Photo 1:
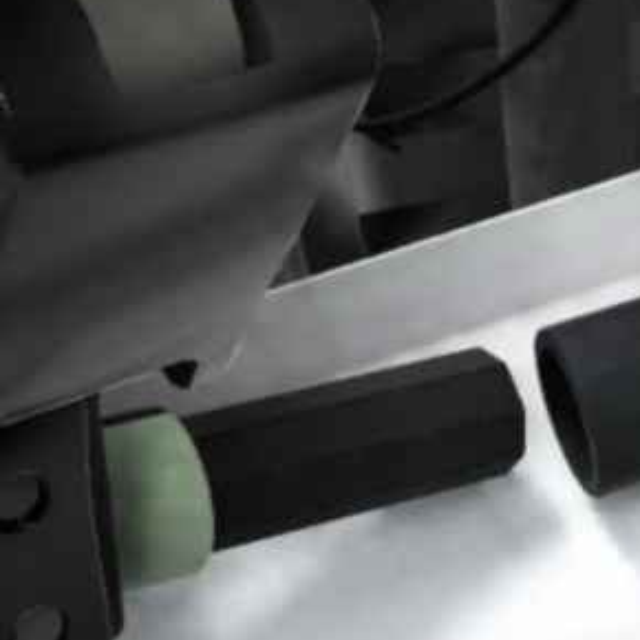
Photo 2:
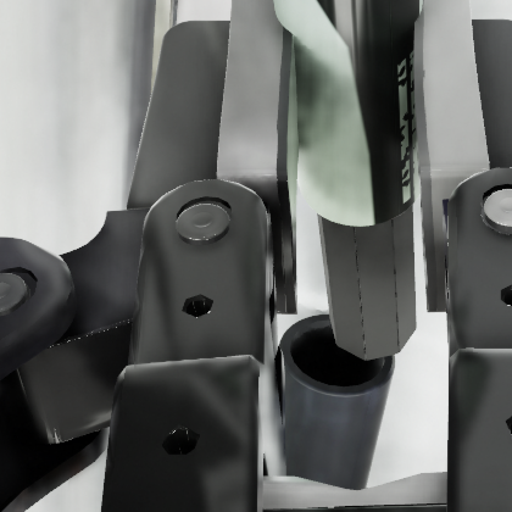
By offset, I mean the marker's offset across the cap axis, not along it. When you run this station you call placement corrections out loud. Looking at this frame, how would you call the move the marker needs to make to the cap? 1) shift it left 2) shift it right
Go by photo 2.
1
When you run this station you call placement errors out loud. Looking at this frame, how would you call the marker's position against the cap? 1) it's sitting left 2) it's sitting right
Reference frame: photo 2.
2
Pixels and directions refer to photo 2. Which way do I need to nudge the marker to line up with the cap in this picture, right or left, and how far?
Left, 4.6 mm
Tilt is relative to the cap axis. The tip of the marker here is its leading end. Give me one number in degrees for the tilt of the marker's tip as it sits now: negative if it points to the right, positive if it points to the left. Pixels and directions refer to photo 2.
-9°
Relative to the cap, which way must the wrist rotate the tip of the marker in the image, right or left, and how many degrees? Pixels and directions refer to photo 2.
Left, 9 degrees
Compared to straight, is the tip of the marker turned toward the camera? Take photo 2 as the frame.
No
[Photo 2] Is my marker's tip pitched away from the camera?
Yes.
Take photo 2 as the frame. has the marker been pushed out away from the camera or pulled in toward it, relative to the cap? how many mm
pushed out away from the camera, 1.1 mm
